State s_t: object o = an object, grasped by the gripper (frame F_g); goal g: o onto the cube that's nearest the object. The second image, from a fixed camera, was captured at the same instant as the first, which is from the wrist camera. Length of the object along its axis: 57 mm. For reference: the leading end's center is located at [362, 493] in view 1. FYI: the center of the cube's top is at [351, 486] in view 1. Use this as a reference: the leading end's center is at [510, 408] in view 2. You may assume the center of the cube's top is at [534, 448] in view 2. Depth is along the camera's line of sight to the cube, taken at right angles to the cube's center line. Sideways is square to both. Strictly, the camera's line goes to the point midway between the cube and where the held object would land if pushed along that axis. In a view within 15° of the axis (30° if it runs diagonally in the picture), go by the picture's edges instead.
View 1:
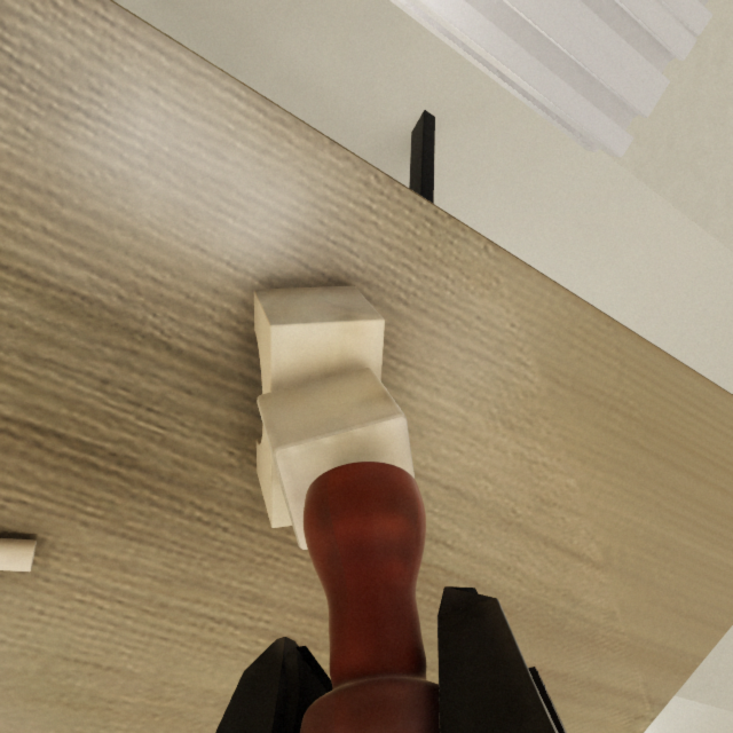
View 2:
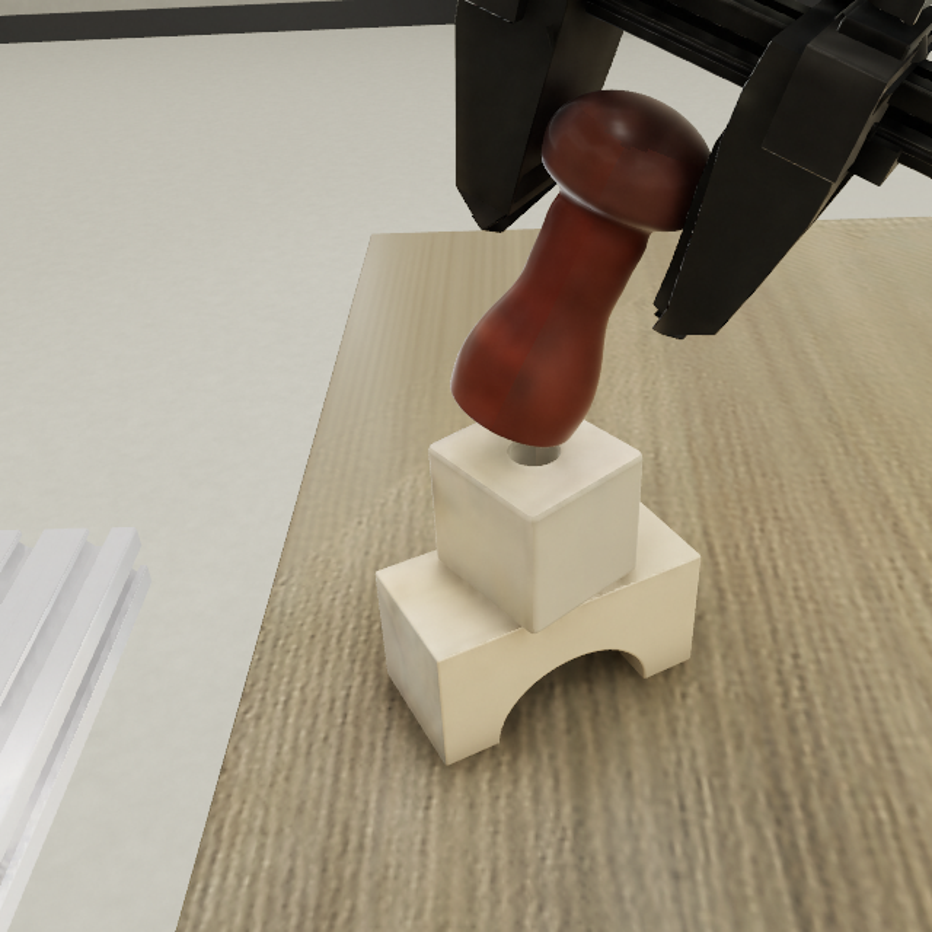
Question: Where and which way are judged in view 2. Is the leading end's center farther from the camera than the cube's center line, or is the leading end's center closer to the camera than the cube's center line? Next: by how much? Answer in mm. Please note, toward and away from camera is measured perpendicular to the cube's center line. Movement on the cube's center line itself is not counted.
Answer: 3.5 mm closer

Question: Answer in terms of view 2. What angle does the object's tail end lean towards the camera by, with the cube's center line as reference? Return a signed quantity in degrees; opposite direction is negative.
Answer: -2.7

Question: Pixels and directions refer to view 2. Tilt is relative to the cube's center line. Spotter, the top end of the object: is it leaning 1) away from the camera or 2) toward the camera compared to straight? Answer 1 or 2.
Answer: 1

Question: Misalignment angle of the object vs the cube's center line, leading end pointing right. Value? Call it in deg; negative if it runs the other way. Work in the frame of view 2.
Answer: -24.2

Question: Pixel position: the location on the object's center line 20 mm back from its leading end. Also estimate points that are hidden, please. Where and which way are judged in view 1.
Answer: [370, 582]

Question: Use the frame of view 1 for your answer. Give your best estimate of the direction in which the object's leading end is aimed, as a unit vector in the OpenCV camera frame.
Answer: [-0.08, -0.72, 0.69]

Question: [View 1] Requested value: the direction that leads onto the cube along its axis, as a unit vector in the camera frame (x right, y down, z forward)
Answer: [-0.28, -0.40, 0.88]

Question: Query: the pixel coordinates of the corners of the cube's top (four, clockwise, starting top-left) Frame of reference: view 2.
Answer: [424, 443], [538, 390], [648, 452], [531, 517]

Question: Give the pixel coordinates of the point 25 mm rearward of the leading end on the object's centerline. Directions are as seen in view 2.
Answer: [569, 287]

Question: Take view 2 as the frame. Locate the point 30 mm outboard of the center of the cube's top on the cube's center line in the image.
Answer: [533, 302]

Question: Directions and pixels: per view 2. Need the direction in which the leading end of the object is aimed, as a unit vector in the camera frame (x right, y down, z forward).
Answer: [-0.37, 0.78, 0.51]

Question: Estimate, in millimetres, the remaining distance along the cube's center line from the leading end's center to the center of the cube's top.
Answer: 10.9 mm

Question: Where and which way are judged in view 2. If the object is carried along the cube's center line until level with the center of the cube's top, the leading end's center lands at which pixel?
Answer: [511, 459]

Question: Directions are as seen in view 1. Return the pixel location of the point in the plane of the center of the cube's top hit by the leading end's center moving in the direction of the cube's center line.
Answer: [348, 466]
